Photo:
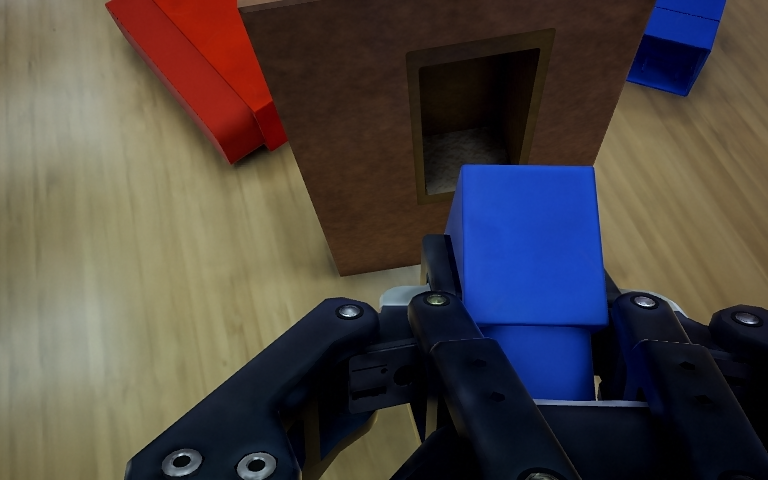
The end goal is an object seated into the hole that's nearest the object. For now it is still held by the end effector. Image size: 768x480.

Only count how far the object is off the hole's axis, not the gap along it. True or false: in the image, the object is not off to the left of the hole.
True
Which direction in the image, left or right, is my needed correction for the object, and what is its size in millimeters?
Left, 2.7 mm
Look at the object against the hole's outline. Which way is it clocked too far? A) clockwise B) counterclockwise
A
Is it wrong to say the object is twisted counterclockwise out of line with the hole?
Yes
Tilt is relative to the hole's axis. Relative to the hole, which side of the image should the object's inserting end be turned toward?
Left
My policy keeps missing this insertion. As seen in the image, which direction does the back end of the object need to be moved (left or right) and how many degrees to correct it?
Right, 11 degrees
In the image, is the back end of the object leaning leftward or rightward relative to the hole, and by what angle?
Leftward, 11°
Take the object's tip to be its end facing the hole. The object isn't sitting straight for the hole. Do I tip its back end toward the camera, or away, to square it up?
Toward
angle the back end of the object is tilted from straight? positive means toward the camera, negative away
-7°
